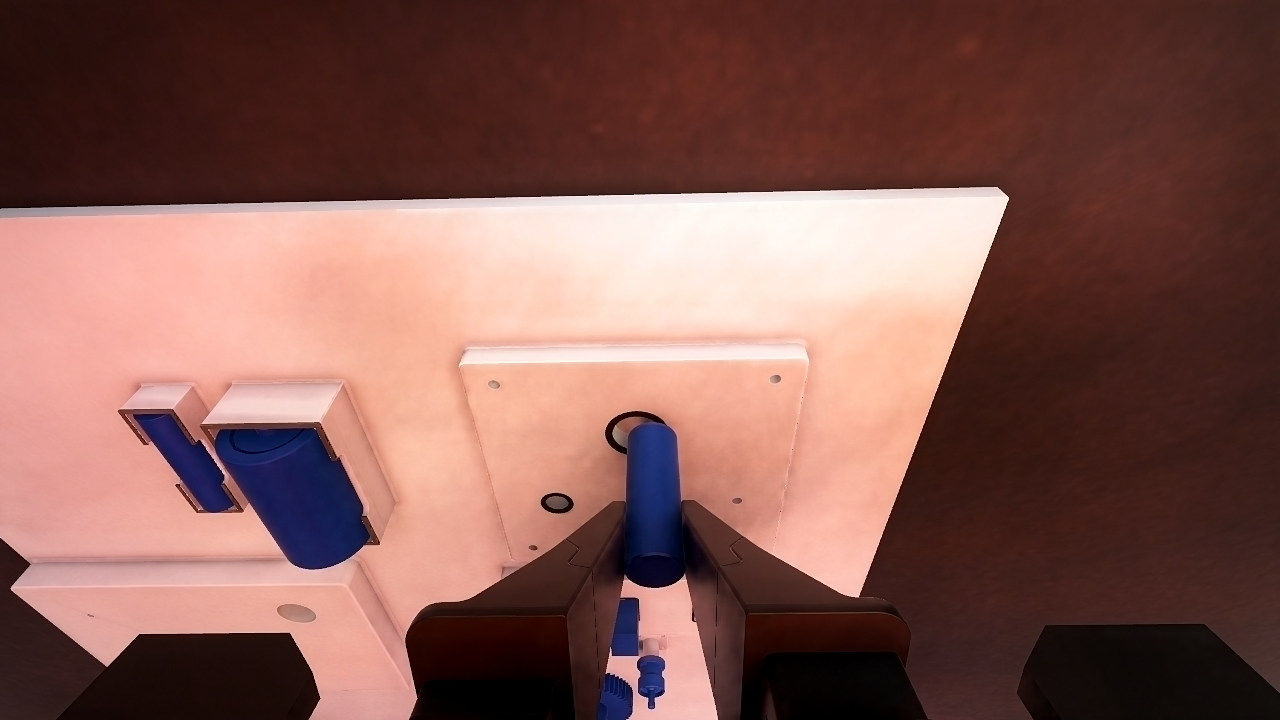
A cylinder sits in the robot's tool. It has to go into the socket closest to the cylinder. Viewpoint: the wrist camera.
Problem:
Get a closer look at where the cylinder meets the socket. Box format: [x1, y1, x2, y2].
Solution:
[510, 310, 820, 620]
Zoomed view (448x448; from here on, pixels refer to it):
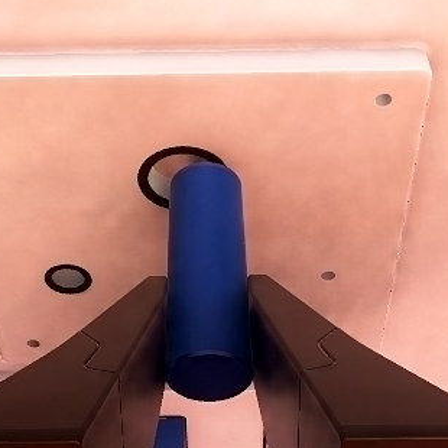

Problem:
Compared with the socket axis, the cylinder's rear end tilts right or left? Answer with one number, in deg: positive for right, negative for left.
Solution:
0

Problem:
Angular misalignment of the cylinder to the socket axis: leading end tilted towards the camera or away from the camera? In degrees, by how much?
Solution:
away, 1 degree

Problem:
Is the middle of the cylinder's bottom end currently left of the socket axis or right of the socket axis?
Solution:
right

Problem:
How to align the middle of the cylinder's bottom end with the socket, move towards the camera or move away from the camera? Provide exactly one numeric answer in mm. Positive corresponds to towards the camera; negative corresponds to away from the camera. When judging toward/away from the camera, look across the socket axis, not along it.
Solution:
-6.5

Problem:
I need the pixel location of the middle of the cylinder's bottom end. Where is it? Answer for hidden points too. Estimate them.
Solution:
(205, 186)

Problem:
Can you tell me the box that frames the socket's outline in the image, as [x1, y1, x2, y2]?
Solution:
[147, 154, 219, 204]

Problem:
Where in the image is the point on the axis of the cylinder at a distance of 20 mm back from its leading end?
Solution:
(206, 255)

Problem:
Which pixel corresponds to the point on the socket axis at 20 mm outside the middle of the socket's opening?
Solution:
(182, 245)

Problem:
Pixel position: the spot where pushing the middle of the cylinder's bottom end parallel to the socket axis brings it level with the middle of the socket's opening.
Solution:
(205, 160)
